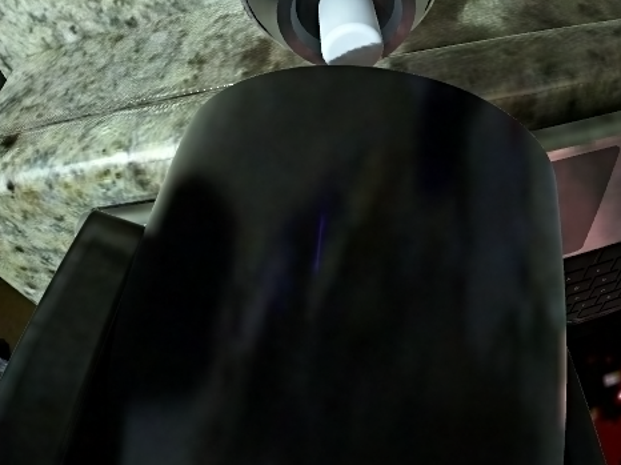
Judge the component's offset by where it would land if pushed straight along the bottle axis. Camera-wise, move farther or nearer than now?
Farther
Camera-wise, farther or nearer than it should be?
Nearer
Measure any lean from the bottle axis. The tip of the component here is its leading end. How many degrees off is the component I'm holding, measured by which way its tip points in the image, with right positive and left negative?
14°
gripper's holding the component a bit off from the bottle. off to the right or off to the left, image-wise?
to the left
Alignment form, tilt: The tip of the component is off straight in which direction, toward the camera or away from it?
The tip is off straight by 4° toward the camera.
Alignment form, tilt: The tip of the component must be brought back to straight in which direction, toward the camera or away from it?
The tip must be brought back 4° away from the camera.
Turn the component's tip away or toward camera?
away
